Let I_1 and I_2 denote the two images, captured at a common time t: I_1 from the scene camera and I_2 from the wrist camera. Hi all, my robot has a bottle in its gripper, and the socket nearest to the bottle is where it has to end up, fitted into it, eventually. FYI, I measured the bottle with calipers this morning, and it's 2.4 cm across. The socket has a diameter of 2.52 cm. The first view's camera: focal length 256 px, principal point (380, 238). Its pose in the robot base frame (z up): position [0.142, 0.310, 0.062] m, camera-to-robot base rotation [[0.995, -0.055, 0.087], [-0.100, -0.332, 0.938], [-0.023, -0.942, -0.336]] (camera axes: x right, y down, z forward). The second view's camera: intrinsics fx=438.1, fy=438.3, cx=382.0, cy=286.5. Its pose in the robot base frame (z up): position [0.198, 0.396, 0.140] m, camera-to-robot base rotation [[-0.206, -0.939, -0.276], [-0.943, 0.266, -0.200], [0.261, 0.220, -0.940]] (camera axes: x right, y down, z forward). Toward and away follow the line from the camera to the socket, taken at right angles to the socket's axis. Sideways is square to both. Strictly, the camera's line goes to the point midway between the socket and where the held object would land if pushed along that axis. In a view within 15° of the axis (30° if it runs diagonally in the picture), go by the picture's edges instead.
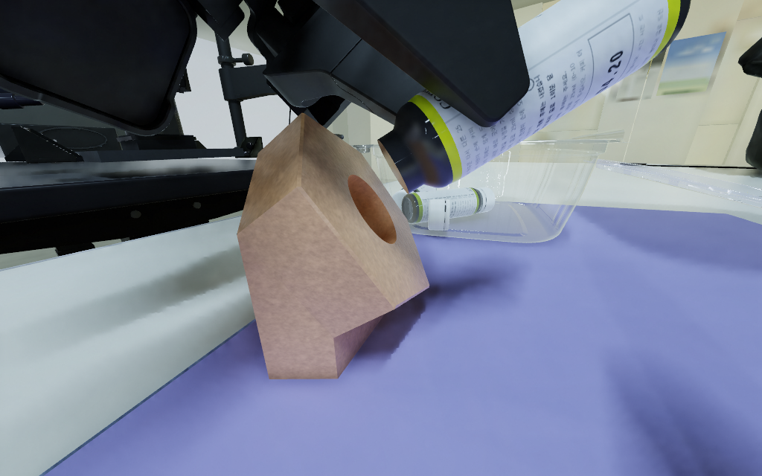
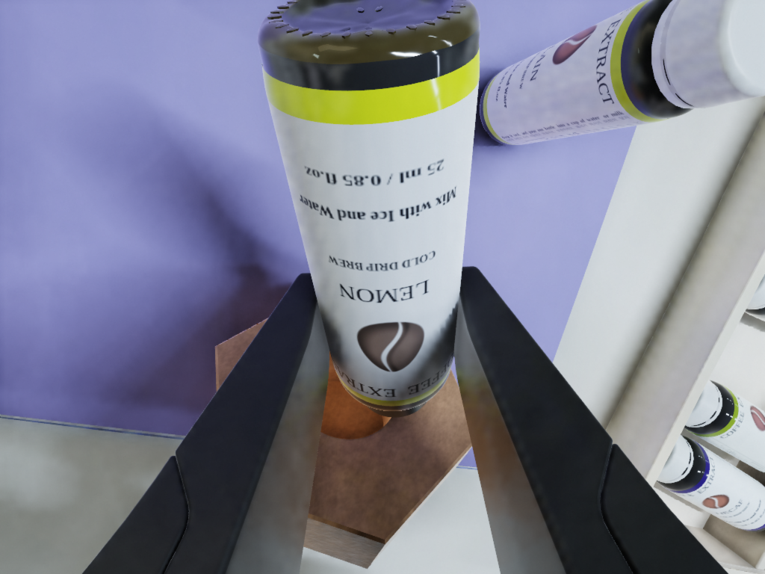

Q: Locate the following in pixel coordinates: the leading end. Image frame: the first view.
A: (392, 167)
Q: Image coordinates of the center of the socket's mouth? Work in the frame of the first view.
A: (374, 208)
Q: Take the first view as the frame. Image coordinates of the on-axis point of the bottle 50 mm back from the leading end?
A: (563, 59)
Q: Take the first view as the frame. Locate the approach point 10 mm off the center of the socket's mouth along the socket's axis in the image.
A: (400, 191)
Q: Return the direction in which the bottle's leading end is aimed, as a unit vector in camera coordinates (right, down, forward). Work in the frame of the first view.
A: [-0.85, 0.52, 0.08]
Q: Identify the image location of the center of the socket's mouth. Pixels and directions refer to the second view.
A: (347, 389)
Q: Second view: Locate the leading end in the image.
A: (395, 383)
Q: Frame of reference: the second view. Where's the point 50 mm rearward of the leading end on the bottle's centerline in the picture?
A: (379, 179)
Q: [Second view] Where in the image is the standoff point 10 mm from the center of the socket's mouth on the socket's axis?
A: (353, 365)
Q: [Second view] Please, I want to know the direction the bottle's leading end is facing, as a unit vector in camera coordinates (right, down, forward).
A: [0.06, 0.70, 0.71]
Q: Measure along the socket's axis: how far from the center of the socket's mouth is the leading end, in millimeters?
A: 13.3 mm
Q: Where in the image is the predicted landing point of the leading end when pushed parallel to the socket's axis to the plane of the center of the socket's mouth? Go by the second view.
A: (382, 413)
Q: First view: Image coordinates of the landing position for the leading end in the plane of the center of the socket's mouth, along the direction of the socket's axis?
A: (354, 194)
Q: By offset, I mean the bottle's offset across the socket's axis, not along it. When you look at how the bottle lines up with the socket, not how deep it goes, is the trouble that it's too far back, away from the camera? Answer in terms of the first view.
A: No
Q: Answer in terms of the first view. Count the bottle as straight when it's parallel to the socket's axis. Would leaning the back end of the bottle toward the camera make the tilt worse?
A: No
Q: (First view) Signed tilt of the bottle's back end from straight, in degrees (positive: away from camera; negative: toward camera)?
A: +15°
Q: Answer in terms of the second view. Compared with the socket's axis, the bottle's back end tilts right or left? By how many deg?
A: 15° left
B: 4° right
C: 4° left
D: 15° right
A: A
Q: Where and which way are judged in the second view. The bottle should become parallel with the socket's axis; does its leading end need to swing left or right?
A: Left
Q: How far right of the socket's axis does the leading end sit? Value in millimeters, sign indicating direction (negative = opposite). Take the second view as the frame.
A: 9.9
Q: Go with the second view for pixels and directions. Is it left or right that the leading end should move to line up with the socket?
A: Left
